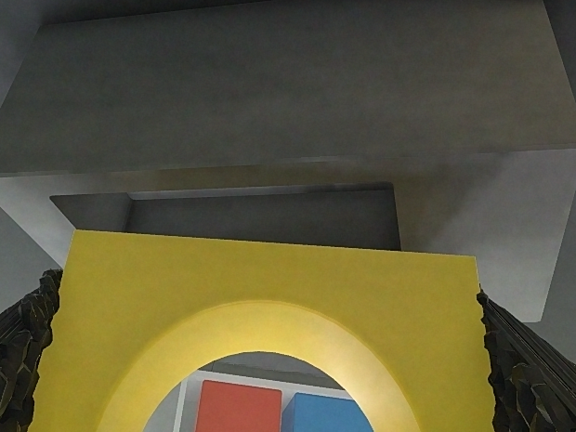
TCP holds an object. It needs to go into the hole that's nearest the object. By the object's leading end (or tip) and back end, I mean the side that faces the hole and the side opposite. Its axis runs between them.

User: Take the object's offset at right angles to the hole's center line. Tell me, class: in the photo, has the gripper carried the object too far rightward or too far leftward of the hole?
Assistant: It has carried it too far rightward.

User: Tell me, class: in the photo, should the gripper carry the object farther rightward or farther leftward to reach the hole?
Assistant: It should carry it farther leftward.
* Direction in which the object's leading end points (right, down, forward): [0.06, -0.80, 0.60]
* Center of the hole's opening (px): (231, 232)
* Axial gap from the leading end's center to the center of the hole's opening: 10 mm
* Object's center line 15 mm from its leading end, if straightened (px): (262, 373)
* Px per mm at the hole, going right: 5.6

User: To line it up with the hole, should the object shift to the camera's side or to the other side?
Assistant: the other side

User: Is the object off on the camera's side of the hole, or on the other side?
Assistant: the camera's side
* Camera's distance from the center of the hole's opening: 11.4 cm
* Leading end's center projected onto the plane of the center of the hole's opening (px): (275, 221)
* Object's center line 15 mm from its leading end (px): (265, 375)

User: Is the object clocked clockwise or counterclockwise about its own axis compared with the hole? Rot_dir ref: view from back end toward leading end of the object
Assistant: Clockwise

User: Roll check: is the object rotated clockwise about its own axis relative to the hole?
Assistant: Yes
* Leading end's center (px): (271, 274)
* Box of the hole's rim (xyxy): [46, 181, 403, 270]

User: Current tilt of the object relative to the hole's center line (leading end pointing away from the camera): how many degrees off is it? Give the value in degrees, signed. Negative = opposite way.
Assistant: -5
